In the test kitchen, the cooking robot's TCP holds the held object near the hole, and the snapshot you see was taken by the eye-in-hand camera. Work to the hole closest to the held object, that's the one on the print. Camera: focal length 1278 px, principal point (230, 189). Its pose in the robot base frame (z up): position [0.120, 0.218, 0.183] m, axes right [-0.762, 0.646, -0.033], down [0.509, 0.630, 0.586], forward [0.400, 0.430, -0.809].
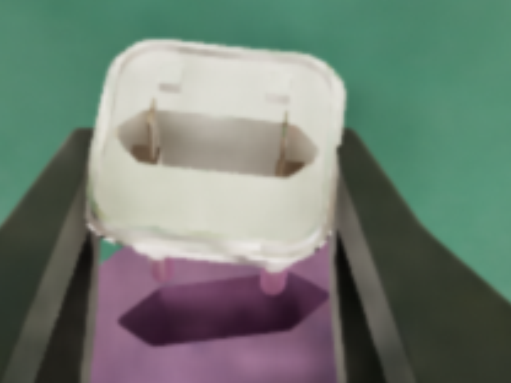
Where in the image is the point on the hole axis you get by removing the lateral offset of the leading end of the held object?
(217, 286)

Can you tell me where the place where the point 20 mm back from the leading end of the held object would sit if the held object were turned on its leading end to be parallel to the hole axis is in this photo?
(192, 183)

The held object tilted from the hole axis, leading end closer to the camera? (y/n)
no

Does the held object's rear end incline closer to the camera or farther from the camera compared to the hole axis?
closer

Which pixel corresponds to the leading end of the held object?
(217, 283)

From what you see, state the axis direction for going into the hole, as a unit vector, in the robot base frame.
[0.49, 0.87, 0.00]

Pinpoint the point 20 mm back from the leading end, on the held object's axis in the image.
(217, 219)

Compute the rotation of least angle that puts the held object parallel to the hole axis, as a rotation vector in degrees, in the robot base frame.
[19, -11, 11]

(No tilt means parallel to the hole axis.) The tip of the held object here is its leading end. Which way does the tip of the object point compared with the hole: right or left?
Left

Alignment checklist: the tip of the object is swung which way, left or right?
left

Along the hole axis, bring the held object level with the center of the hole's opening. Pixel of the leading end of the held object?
(223, 305)

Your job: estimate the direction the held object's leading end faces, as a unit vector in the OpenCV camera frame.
[0.00, 0.53, 0.85]

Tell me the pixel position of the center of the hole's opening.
(222, 308)
